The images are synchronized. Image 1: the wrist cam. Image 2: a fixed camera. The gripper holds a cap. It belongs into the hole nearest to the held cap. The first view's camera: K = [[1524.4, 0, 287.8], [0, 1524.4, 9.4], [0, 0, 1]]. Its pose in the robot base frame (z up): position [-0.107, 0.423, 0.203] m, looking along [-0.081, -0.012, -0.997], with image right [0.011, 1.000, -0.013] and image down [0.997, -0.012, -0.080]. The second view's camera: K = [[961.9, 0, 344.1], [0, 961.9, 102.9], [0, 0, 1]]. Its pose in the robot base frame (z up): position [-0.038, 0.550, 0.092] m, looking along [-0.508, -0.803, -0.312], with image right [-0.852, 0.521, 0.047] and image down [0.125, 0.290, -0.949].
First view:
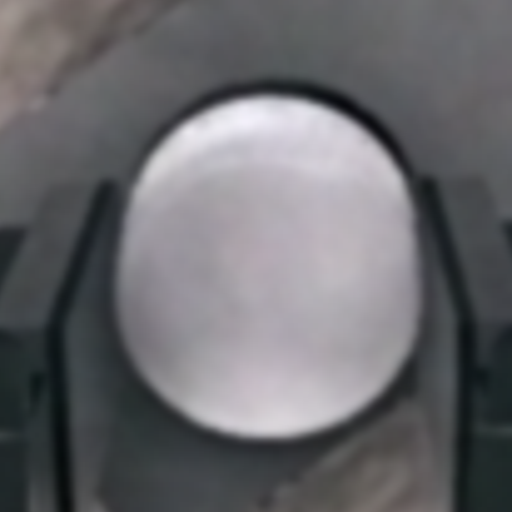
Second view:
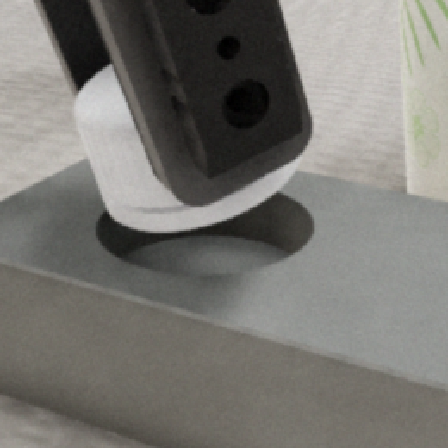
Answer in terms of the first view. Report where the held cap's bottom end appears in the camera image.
[270, 235]
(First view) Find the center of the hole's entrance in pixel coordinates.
[274, 226]
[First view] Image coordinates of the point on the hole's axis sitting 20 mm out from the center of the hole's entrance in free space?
[270, 238]
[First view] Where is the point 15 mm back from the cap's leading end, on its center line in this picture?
[268, 288]
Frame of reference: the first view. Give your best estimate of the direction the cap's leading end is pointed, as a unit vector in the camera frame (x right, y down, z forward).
[0.01, -0.21, 0.98]
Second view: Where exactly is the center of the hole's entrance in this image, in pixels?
[206, 223]
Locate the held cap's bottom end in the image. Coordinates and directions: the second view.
[204, 172]
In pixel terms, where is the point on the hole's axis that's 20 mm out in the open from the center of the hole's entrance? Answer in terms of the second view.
[207, 106]
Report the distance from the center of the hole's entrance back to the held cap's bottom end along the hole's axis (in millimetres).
8.8 mm
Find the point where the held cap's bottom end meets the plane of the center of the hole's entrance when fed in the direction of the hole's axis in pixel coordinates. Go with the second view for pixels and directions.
[204, 223]
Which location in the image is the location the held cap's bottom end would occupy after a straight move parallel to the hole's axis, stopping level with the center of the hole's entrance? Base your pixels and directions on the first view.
[272, 230]
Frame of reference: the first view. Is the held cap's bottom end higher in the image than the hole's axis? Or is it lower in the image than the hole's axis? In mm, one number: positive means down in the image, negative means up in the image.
+0.4
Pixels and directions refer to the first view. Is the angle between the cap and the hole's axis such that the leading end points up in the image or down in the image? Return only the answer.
Up
